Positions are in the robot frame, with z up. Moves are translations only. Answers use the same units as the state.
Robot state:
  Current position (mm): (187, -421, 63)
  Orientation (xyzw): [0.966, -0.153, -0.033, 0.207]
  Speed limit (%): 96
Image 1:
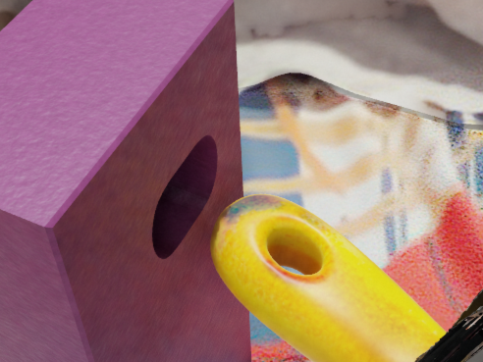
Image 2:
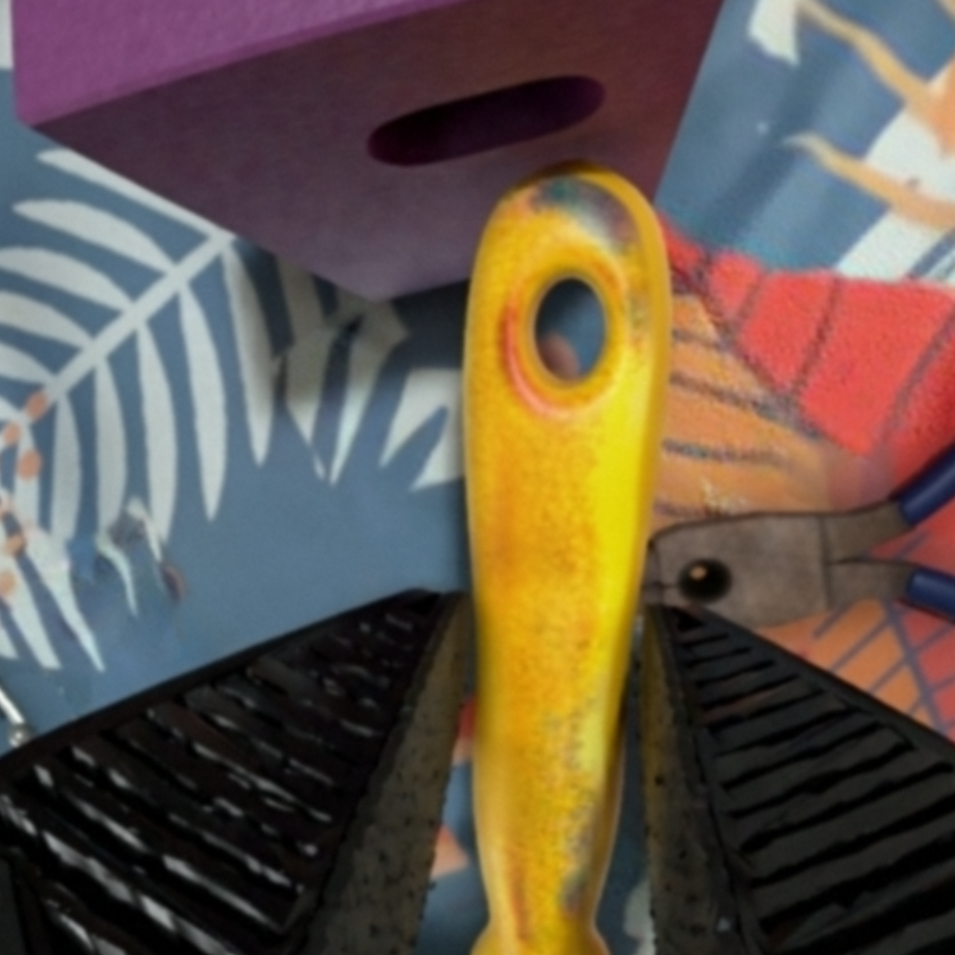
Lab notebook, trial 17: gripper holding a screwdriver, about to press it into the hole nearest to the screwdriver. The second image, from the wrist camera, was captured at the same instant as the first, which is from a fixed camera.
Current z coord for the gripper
63 mm
